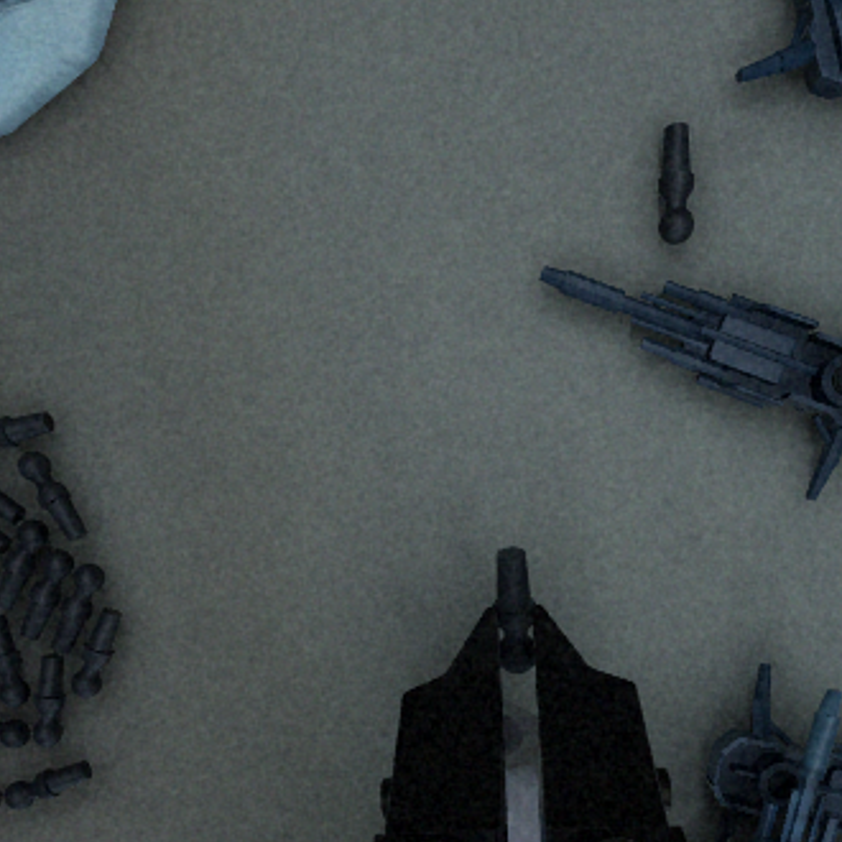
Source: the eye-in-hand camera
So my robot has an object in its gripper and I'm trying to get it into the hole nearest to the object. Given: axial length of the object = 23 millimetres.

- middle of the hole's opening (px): (488, 735)
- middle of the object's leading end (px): (518, 670)
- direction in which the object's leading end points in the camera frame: [0.11, 0.87, 0.49]
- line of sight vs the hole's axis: 51 degrees
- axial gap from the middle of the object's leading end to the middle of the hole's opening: 11.5 mm
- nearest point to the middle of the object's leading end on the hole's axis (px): (483, 683)
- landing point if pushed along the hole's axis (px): (521, 722)
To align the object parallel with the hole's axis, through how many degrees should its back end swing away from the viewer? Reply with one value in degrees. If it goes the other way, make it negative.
-1
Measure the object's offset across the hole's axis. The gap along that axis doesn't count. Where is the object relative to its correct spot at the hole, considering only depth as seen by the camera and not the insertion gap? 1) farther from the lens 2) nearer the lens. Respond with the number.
1
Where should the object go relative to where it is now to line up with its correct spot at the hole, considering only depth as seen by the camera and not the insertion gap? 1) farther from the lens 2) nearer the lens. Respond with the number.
2
